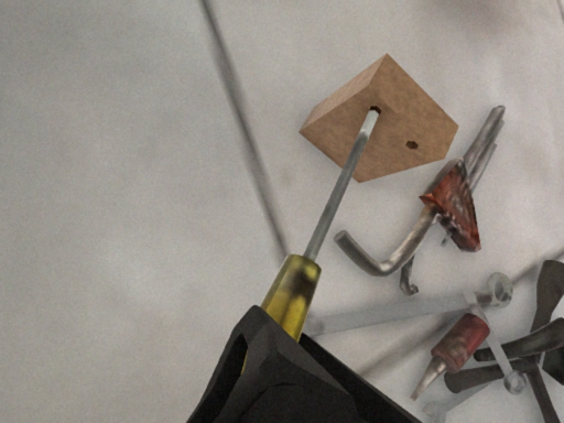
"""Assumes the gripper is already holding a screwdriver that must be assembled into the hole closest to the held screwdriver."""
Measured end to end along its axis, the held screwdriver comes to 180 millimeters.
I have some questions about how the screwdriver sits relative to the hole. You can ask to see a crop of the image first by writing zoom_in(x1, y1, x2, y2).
zoom_in(300, 70, 420, 190)
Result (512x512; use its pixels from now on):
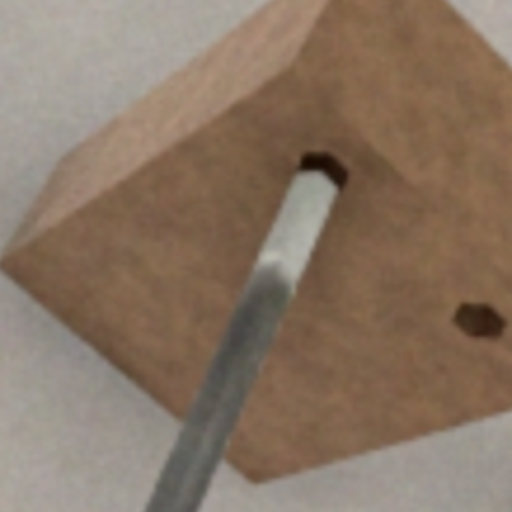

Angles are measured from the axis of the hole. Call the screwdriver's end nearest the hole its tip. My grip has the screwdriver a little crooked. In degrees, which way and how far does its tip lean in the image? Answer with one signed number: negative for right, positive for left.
4°

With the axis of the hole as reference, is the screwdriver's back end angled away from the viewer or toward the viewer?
Toward

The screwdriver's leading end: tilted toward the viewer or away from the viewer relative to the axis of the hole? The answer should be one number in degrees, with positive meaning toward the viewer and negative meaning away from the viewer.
-9
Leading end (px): (314, 188)
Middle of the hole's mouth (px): (321, 172)
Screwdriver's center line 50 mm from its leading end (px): (192, 474)
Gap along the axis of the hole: 2.9 mm
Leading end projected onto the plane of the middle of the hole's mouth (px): (323, 172)
